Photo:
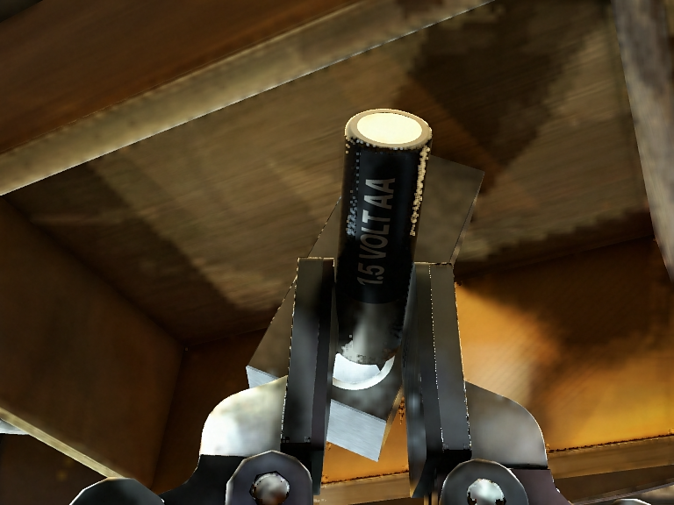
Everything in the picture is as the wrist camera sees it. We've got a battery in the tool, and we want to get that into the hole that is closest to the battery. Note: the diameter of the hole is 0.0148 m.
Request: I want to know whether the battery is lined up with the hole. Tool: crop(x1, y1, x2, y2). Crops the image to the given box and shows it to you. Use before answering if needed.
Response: crop(190, 110, 560, 480)
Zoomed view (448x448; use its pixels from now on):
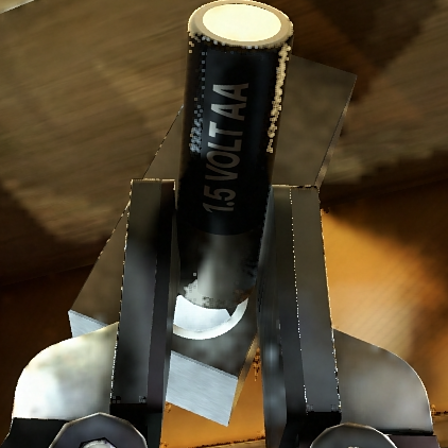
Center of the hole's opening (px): [197, 292]
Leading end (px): [213, 285]
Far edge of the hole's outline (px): [201, 255]
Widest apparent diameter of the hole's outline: 84 px
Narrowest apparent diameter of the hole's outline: 75 px
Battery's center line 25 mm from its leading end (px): [225, 171]
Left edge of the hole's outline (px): [155, 287]
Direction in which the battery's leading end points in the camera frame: [-0.05, 0.78, 0.63]
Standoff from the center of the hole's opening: 3.8 mm
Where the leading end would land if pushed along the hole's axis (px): [211, 295]
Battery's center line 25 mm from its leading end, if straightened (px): [223, 202]
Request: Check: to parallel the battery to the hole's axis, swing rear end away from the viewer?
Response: No
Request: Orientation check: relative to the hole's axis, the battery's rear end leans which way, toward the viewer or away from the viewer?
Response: Away
